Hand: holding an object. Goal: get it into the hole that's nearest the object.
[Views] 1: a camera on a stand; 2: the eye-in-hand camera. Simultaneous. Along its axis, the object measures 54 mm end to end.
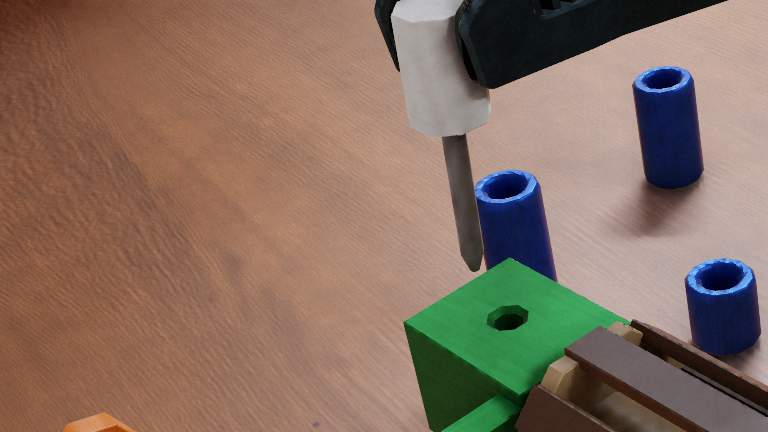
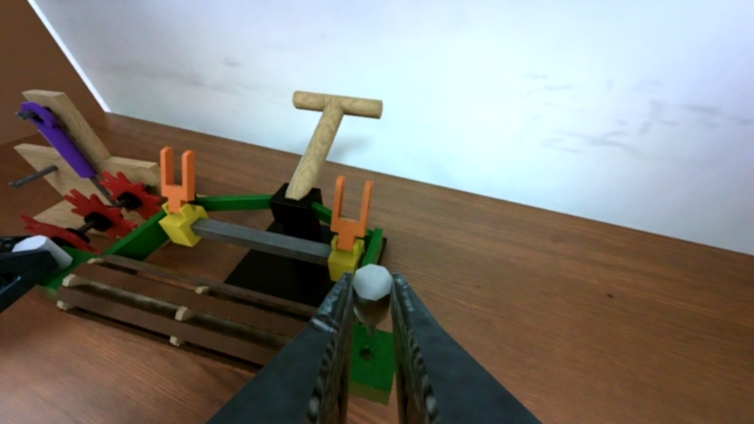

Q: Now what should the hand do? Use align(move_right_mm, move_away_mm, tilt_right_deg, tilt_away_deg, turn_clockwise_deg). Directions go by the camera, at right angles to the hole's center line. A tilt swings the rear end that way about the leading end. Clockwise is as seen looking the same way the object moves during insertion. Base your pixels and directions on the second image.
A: align(-2.1, -3.8, 0, 3, 0)
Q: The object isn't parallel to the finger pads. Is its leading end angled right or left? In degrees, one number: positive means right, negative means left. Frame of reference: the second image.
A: -0.6
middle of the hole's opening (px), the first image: (507, 317)
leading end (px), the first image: (475, 270)
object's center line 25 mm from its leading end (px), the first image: (456, 153)
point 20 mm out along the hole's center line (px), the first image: (490, 232)
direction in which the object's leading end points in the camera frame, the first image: [0.16, 0.86, 0.48]
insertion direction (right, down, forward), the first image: [0.20, 0.83, 0.51]
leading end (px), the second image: (371, 335)
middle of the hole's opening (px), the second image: (366, 353)
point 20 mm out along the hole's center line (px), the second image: (367, 337)
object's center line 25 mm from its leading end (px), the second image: (371, 315)
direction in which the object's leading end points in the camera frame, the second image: [-0.02, 0.71, 0.70]
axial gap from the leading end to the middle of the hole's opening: 13.2 mm
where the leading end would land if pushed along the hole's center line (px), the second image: (371, 345)
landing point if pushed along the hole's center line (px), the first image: (487, 326)
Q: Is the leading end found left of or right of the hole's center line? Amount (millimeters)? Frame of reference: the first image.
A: 4.2 mm left
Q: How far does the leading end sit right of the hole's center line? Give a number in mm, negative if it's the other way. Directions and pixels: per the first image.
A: -4.2
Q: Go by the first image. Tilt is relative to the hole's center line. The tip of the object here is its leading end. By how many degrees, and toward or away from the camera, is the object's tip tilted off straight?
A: 2.2 degrees, toward the camera.
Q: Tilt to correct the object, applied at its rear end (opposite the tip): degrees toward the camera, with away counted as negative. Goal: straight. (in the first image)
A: 2.2°
